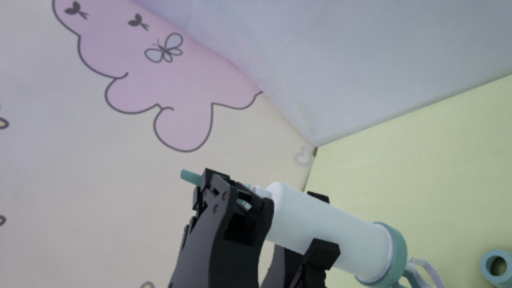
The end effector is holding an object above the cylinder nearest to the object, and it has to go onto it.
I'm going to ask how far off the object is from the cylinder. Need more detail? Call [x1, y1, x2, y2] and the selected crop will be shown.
[180, 130, 290, 240]
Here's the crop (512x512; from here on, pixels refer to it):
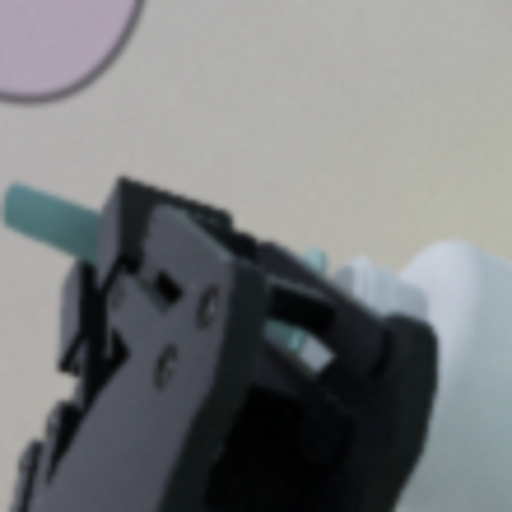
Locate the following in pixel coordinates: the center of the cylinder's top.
[322, 328]
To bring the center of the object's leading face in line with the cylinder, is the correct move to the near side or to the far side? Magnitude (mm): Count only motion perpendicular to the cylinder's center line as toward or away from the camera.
Unclear from this view: probably between 4 mm to the near side and 8 mm to the far side. I'd look again from closer, or from another side.
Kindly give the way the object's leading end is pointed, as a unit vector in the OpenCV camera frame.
[0.89, 0.39, 0.24]
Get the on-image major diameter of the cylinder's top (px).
153
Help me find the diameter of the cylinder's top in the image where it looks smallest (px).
40
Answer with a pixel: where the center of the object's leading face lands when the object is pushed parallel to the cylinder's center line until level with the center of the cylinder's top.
[322, 327]
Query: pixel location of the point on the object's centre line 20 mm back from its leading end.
[177, 269]
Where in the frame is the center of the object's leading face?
[296, 316]
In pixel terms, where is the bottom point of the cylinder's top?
[292, 400]
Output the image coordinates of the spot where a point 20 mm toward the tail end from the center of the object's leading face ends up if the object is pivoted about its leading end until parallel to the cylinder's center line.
[179, 264]
